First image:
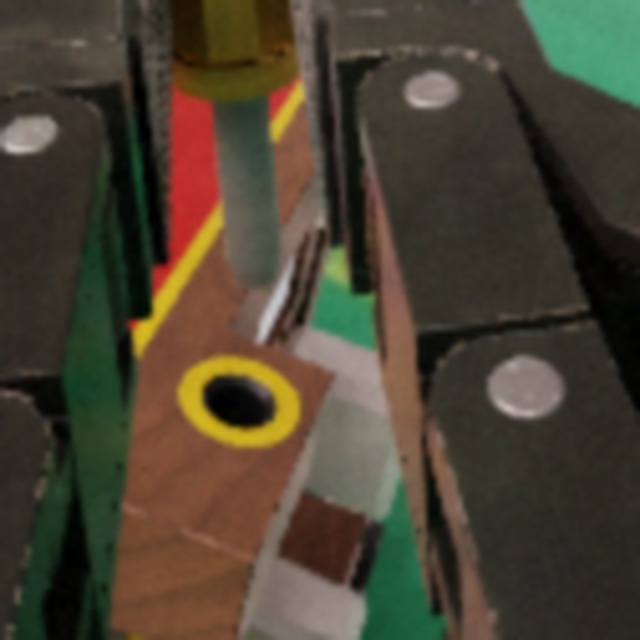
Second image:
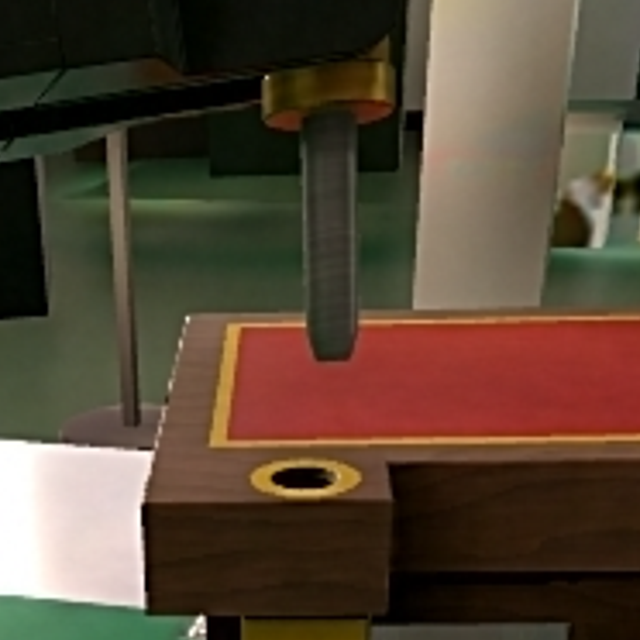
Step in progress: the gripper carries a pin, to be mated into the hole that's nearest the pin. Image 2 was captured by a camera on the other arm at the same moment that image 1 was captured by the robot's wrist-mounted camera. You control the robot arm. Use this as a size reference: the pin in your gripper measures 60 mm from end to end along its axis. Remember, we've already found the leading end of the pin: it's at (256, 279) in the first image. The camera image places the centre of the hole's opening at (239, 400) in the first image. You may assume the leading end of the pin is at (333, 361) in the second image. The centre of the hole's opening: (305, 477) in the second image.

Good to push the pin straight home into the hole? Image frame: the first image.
Not yet. Swing the pin's upper end 16.4° to the right, pivoting on its lower end. Move the pin 1.2 mm to the right and 3.2 mm toward the viewer. Then guide it straight in.
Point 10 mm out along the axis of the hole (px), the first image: (258, 320)
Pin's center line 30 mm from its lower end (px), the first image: (232, 16)
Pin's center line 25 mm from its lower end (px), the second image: (328, 106)
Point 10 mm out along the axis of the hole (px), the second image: (307, 389)
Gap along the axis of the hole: 12.5 mm
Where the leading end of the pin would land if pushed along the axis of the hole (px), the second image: (329, 472)
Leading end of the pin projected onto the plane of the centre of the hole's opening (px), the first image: (233, 377)
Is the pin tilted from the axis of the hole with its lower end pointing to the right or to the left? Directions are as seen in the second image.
Right
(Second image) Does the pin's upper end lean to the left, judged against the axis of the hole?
Yes
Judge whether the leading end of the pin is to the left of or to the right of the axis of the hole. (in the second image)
Right
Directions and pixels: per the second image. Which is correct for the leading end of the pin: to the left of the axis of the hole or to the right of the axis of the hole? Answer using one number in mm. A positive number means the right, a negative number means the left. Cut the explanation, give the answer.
2.9
